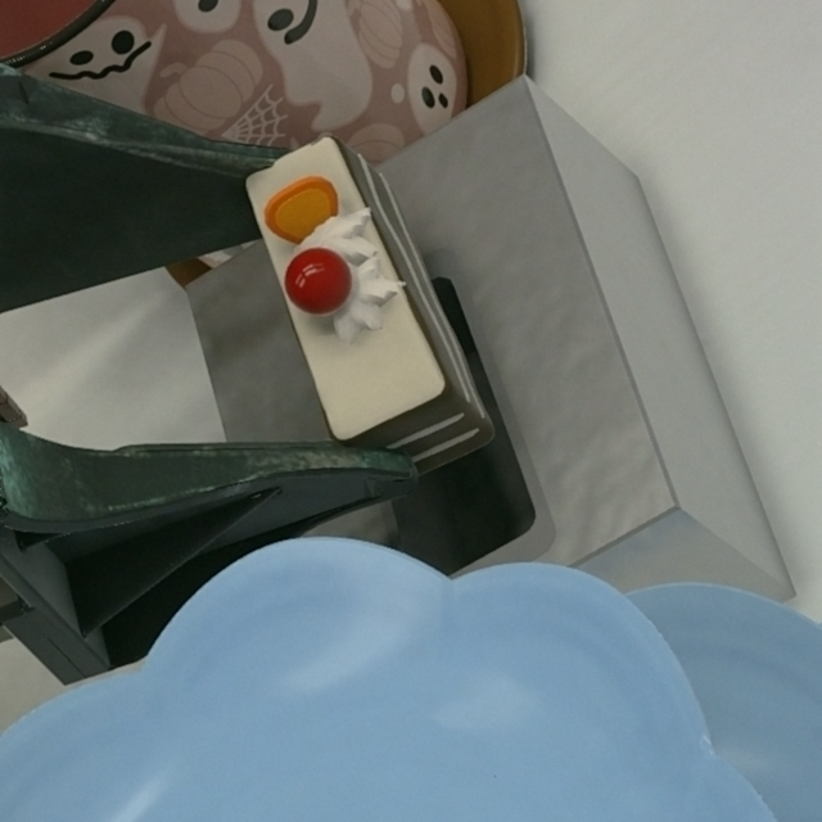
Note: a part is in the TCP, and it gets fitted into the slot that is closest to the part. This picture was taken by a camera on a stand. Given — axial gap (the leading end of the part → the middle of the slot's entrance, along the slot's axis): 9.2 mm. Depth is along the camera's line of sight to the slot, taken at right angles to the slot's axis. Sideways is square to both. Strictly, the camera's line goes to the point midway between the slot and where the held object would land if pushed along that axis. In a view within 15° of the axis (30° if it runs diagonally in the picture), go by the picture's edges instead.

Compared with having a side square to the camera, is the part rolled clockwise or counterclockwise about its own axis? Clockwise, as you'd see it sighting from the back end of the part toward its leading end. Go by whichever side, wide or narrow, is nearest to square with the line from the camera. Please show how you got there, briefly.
Across its leading end, its midline runs from (340, 362) to (446, 311)
Square to the camera, that would run from (351, 379) to (435, 294)
So it's rolled about 22° clockwise
Answer: clockwise

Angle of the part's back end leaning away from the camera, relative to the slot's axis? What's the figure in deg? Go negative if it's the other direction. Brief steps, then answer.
If it were straight, the part would be seen about 41° from end-on
It's seen about 27° from end-on
Its back end leans 41 - 27 = 14° toward the camera, so its leading end points away from the camera
Answer: -14

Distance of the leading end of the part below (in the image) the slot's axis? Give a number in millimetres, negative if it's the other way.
-10.4

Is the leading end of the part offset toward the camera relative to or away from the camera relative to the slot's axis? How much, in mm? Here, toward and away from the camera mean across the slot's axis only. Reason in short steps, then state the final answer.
Leading end at (393, 336), slot at (435, 428)
Gap along the axis ≈ 9.2 mm
Pushed straight in, it lands at (415, 353)
Its miss has a component of 59.3 px away from the camera
Scale that way ≈ 3.57 px/mm
Offset = 59.3 / 3.57 = 16.6 mm
Answer: away, 16.6 mm

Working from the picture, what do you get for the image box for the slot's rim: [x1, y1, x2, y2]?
[339, 266, 540, 595]

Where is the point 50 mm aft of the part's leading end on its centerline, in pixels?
(311, 256)

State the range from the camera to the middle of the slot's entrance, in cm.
67.9 cm

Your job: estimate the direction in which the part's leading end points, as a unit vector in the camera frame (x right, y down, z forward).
[0.32, 0.30, 0.90]

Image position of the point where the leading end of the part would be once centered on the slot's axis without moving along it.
(412, 411)

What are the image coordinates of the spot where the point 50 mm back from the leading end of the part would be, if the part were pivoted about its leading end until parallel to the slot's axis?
(260, 240)

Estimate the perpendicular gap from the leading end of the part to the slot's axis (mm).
19.6 mm
